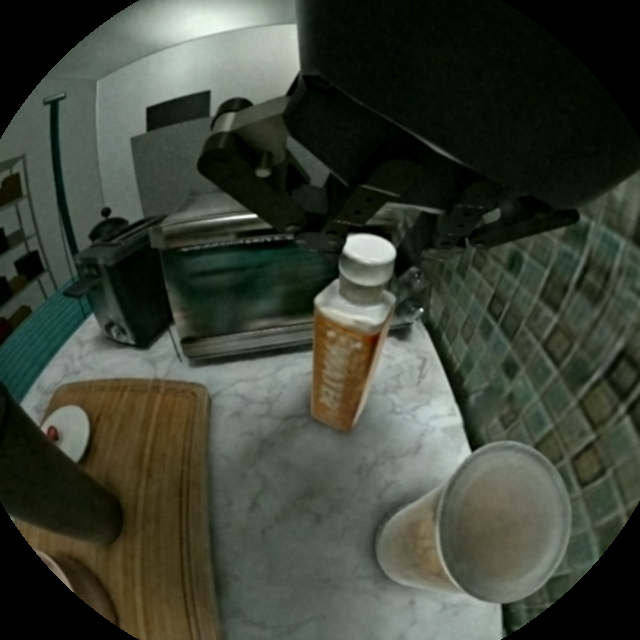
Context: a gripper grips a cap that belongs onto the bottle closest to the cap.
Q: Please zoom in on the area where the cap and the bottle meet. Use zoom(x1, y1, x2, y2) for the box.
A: zoom(320, 230, 420, 330)
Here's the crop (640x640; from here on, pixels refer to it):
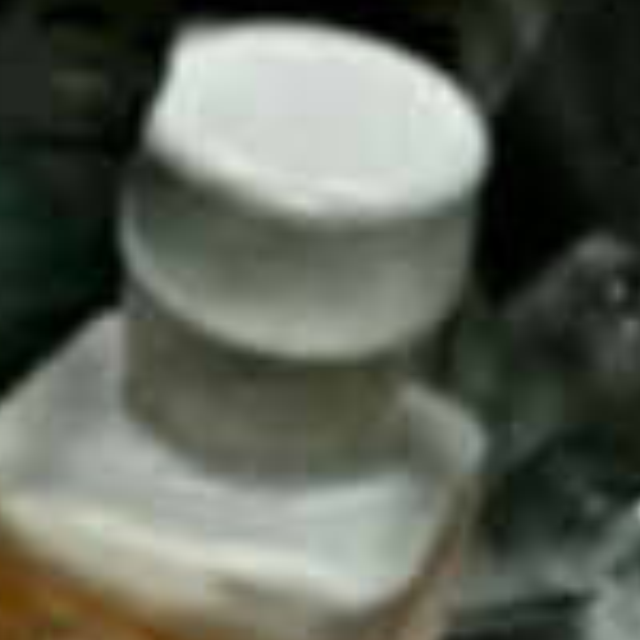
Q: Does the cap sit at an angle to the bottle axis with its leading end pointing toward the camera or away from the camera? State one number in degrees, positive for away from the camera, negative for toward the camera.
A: 11
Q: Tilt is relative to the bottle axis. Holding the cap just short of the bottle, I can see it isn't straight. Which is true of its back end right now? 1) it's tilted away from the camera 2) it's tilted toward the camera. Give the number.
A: 2
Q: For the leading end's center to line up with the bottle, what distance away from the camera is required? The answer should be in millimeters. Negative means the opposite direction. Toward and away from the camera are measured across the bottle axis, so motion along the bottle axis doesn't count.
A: 1.9
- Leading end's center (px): (292, 251)
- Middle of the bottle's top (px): (274, 280)
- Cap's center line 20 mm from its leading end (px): (314, 112)
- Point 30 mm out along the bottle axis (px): (307, 52)
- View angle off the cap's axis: 55°
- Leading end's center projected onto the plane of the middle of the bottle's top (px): (286, 288)
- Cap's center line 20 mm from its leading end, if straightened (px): (314, 98)
